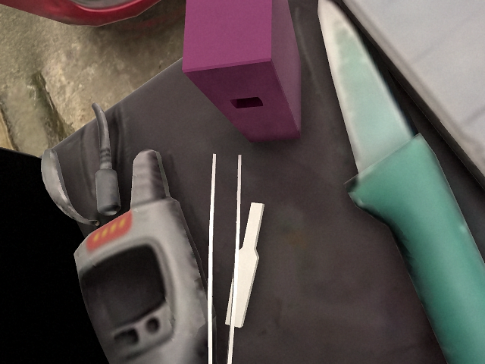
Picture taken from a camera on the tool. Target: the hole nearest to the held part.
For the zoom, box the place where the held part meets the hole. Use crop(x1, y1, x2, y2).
crop(140, 60, 330, 250)
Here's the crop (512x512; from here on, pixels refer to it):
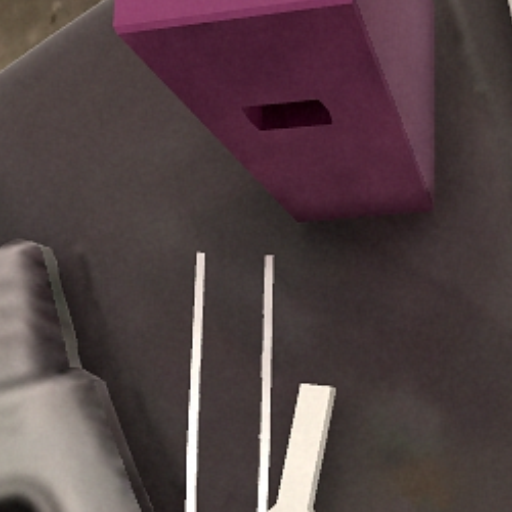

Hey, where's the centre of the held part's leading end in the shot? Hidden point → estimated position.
[235, 256]

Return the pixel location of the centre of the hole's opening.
[288, 115]

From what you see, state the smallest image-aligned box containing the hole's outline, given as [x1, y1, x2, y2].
[238, 99, 336, 131]

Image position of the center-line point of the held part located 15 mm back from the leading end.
[231, 376]

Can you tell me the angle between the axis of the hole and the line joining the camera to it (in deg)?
67

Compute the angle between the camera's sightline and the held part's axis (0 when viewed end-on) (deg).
63

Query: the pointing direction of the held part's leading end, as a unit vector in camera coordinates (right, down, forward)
[0.01, -0.92, 0.38]

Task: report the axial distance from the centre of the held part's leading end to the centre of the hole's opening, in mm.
18

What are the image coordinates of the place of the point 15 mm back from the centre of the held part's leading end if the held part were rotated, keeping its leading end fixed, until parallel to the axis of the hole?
[230, 382]

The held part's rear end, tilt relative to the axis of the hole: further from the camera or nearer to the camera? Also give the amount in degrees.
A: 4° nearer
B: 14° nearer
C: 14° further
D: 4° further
B

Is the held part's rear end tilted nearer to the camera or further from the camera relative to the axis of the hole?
Nearer

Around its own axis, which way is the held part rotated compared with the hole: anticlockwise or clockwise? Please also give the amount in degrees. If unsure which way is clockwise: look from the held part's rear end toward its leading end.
20° clockwise

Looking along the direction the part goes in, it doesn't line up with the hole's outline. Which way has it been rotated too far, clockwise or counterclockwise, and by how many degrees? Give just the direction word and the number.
clockwise 20

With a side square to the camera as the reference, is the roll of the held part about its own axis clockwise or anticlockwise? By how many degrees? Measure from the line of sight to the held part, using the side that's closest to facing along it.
0°
